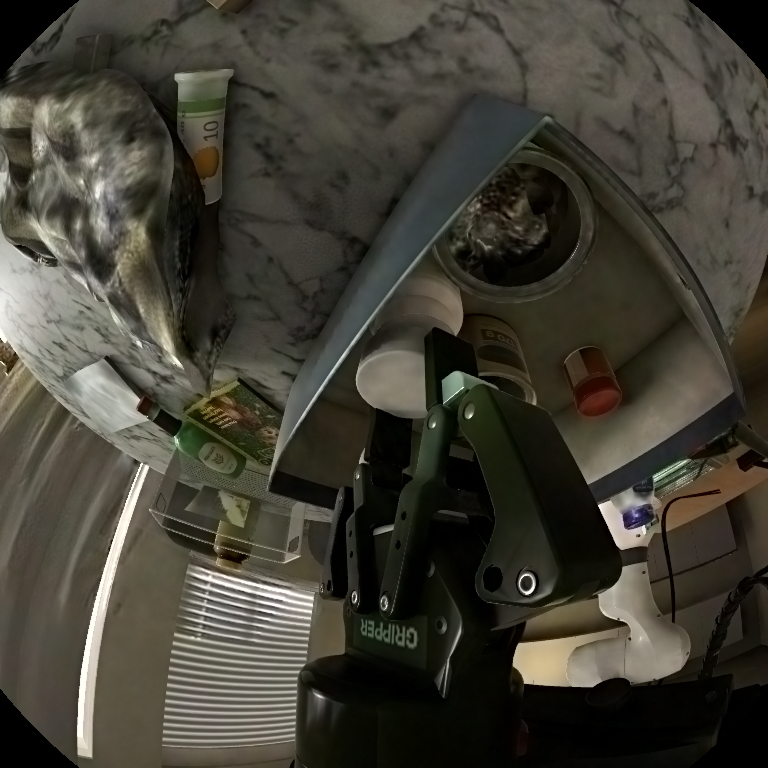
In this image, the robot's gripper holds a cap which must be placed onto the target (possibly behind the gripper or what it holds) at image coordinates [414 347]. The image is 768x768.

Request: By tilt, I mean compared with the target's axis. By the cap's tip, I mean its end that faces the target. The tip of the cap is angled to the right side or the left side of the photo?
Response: It is angled to the right side.
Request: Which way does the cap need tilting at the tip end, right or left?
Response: Left
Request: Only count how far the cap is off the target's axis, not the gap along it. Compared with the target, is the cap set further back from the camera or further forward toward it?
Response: Further back
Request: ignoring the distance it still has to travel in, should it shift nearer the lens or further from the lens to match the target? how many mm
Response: nearer the lens, 2.9 mm
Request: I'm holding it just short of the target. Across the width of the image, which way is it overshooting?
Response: To the left.
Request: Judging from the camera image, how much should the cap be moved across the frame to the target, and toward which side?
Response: 1.9 mm toward the right
